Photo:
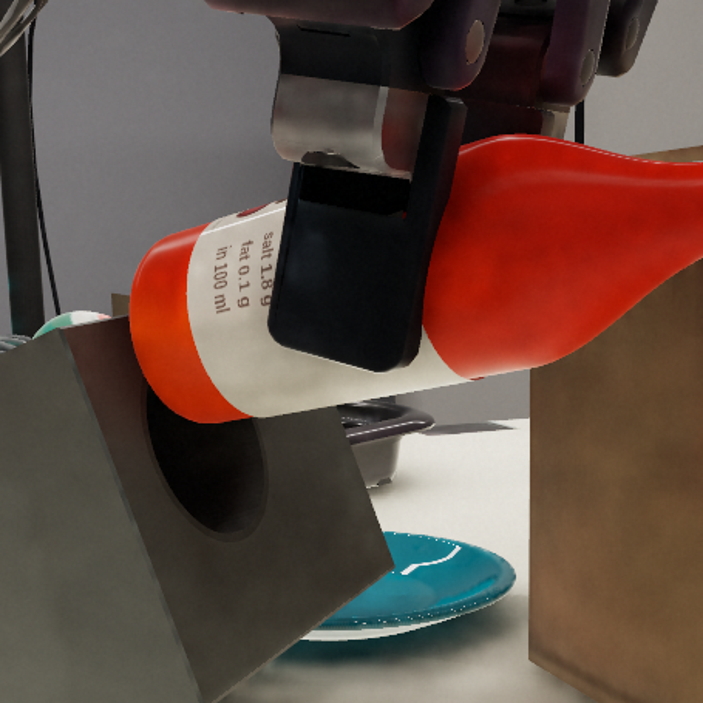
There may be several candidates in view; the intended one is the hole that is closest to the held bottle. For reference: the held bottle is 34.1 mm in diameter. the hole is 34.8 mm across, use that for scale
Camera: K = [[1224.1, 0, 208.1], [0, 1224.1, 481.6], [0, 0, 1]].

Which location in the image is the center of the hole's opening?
(208, 440)

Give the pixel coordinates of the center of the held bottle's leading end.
(183, 333)

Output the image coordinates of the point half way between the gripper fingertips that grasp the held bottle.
(391, 346)

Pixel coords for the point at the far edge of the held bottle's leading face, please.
(233, 317)

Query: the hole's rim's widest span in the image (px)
192 px

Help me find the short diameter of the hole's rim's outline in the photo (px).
102 px

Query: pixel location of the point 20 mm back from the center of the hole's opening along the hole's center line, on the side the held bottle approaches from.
(300, 406)

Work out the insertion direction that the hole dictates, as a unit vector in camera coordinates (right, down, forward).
[-0.79, 0.28, 0.54]

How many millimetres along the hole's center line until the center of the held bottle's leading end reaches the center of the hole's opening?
5.7 mm

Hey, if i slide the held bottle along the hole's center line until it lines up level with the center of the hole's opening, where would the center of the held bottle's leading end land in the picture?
(158, 344)

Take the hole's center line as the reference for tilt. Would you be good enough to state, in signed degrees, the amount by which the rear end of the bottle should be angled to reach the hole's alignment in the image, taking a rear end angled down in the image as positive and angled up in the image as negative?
-8.3°

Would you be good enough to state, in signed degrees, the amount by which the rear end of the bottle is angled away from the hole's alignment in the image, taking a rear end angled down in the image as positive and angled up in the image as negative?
+8.3°

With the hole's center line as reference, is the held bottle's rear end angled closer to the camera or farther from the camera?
Closer

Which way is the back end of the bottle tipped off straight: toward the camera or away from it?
The back end is tipped toward the camera.

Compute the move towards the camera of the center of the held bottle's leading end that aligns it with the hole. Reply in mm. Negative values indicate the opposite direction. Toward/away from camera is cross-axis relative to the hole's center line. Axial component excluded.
-3.4
